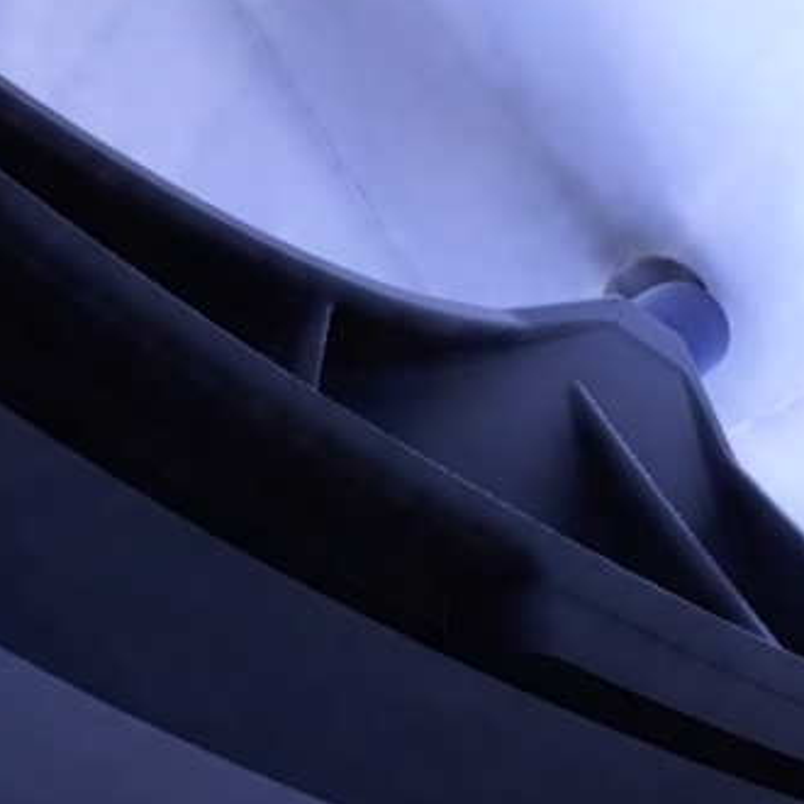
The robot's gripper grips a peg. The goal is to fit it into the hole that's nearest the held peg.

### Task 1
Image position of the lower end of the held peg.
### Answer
[681, 330]
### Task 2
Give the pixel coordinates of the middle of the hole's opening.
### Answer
[656, 307]
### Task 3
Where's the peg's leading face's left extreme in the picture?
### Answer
[634, 316]
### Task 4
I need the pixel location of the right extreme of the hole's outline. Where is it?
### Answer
[709, 318]
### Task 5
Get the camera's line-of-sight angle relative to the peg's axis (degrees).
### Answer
23.2°
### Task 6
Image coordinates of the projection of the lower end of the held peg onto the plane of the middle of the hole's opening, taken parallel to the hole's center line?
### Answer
[683, 320]
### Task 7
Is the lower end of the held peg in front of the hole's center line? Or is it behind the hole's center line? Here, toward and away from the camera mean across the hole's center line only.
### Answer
Behind
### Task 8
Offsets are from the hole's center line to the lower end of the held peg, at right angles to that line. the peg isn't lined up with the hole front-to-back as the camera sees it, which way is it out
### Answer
back, away from the camera
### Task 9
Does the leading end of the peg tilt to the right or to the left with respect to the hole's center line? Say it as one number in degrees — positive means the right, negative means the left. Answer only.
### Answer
16.4
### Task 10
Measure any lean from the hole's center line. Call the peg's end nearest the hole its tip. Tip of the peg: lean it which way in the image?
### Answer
Left
